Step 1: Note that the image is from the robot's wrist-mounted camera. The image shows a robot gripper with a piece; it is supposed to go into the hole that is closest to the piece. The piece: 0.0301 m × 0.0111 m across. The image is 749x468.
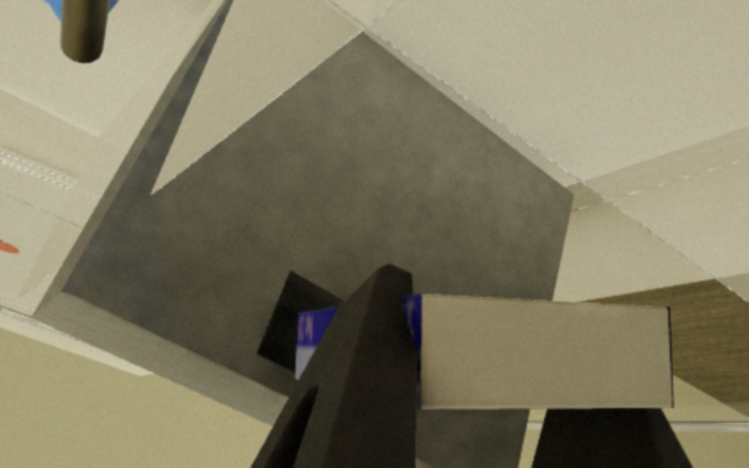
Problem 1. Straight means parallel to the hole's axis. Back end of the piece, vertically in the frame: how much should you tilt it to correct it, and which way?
3.9°, up
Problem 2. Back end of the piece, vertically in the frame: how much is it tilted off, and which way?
3.9°, down
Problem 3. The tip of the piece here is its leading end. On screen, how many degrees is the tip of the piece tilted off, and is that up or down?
3.9°, up
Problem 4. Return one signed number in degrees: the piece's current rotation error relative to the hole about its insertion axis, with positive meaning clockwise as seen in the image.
-22.6
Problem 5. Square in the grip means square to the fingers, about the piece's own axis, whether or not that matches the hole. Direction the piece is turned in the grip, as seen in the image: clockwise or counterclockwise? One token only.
counterclockwise
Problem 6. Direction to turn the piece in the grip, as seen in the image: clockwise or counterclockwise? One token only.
clockwise
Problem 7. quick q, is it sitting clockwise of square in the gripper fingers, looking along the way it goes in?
no
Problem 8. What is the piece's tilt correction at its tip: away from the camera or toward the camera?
The tip needs 15.1° toward the camera.
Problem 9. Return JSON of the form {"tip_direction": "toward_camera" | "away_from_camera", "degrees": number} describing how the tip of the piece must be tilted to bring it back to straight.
{"tip_direction": "toward_camera", "degrees": 15.1}
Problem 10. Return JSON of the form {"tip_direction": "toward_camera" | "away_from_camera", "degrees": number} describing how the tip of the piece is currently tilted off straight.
{"tip_direction": "away_from_camera", "degrees": 15.1}
